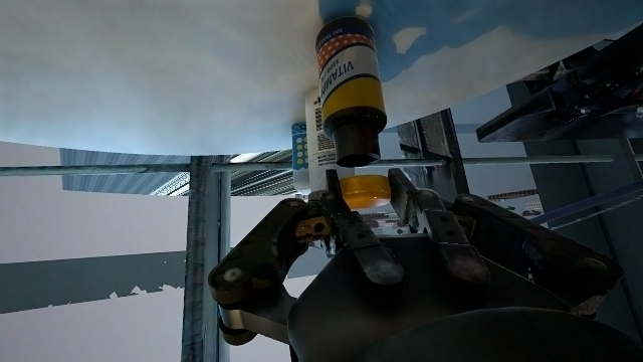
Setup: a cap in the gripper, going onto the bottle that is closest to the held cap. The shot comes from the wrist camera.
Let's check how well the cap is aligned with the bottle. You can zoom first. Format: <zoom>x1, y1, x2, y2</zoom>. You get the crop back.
<zoom>300, 130, 410, 240</zoom>
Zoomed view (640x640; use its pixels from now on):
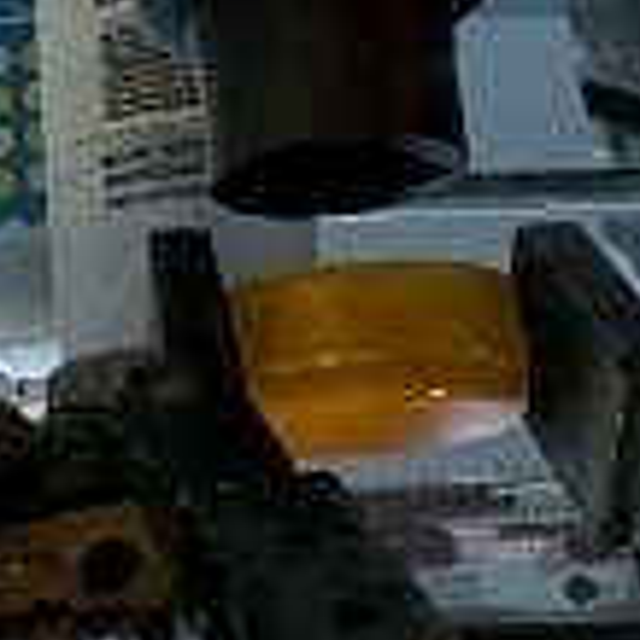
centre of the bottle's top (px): [339, 181]
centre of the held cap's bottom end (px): [350, 309]
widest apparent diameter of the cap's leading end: 335 px
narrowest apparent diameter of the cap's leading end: 85 px
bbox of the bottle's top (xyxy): [209, 136, 470, 219]
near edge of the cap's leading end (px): [344, 262]
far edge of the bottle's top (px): [343, 216]
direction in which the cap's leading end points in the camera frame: [-0.06, -0.96, 0.28]
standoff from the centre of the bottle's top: 15.8 mm
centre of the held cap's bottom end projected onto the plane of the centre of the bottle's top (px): [336, 186]
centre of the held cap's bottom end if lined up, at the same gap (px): [353, 305]
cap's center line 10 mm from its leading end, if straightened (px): [359, 389]
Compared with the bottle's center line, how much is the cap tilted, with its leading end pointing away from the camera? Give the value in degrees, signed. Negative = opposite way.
2
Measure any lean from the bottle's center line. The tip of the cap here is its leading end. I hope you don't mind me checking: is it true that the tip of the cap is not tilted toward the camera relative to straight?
Yes
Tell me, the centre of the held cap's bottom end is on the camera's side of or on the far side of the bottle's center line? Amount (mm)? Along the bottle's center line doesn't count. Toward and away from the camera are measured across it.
Hard to tell from this view: somewhere between 5.0 mm to the camera's side and 5.0 mm to the far side. I'd look again from closer, or from another side.
